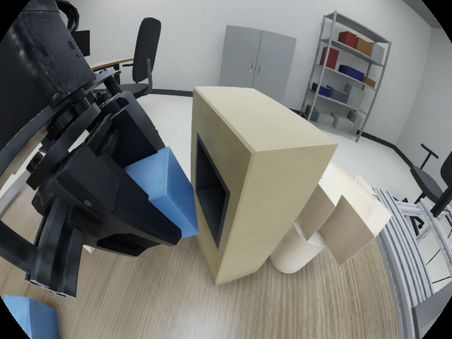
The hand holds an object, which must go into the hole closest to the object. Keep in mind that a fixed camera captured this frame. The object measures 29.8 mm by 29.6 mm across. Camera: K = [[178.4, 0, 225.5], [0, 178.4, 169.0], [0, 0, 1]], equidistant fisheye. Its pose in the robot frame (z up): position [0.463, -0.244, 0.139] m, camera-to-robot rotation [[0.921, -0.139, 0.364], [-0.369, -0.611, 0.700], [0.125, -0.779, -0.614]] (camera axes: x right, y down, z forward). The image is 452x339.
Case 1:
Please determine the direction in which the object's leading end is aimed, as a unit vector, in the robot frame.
[0.91, -0.16, 0.39]

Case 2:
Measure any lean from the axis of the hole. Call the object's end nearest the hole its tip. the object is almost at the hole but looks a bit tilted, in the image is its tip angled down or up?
its tip is angled up.

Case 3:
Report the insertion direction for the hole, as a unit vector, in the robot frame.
[1.00, 0.00, 0.00]

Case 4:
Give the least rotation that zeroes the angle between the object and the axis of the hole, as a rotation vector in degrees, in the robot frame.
[0, 23, 9]

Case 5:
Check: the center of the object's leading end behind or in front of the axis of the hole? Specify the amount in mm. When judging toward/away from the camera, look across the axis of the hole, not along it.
behind, 2.3 mm

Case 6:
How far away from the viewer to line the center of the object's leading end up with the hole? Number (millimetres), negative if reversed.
-2.3

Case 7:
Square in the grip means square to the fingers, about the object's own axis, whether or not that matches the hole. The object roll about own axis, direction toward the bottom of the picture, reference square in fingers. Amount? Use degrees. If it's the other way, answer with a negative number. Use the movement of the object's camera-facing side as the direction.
-1

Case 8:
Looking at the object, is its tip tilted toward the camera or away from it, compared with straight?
toward

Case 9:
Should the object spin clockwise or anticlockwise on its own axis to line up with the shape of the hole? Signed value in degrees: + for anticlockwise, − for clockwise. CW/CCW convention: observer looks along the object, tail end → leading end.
-2

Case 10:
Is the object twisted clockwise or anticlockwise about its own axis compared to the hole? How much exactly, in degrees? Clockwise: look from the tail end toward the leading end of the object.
anticlockwise, 2°

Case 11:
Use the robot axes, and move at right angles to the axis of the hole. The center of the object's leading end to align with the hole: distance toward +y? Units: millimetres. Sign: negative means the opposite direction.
-3.7

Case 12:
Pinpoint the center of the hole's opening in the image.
(206, 192)

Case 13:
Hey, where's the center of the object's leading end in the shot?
(183, 189)

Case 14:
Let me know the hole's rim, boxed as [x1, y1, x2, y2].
[196, 139, 226, 243]

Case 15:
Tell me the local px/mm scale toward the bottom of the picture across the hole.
2.3

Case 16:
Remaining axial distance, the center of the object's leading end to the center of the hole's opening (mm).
9.7 mm

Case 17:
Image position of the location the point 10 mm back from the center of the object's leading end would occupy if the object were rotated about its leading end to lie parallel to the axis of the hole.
(161, 193)

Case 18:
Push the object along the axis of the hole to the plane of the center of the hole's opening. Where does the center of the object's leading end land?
(204, 186)

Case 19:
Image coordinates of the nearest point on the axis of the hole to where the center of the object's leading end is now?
(185, 196)
